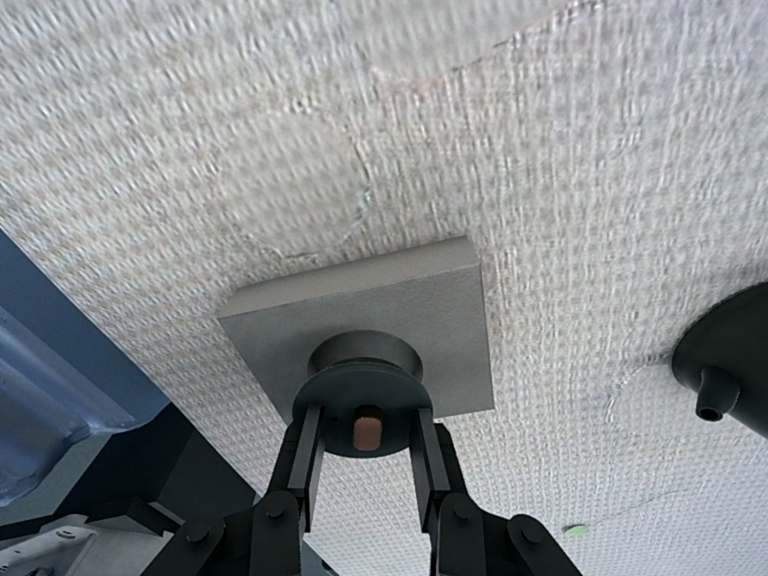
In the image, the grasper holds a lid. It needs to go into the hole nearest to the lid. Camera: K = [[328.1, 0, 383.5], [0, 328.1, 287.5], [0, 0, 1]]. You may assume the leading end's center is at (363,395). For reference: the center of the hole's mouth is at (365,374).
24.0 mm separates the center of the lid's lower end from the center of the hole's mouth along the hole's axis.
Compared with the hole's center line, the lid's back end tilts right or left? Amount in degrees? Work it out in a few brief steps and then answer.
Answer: Leading end at (363,395)
10 mm back along its center line: (363,413)
If it were straight, that would be at (362,414)
The difference has a component of 0.3 px right
At about 2.29 px/mm, that's 0.3 / 2.29 = 0.1 mm
Its back end leans asin(0.1 / 10) = 1° that way, so its leading end points left
Final answer: 1° right
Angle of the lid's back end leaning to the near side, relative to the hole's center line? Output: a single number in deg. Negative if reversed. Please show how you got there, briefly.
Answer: Leading end at (363,395)
10 mm back along its center line: (363,413)
If it were straight, that would be at (362,414)
The difference has a component of 0.2 px to the near side
At about 1.46 px/mm, that's 0.2 / 1.46 = 0.1 mm
Its back end leans asin(0.1 / 10) = 1° that way, so its leading end points to the far side
Final answer: 1
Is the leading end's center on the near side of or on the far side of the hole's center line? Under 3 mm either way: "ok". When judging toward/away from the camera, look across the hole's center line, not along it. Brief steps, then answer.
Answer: Leading end at (363,395), hole at (365,374)
Gap along the axis ≈ 24.0 mm
Pushed straight in, it lands at (365,358)
Its miss has a component of 16.3 px to the near side
Scale that way ≈ 1.34 px/mm
Offset = 16.3 / 1.34 = 12.2 mm
Final answer: near side
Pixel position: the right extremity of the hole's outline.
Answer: (422,376)
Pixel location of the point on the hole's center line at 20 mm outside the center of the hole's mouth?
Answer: (363,405)
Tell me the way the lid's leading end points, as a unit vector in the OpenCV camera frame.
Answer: [-0.03, -0.53, 0.85]
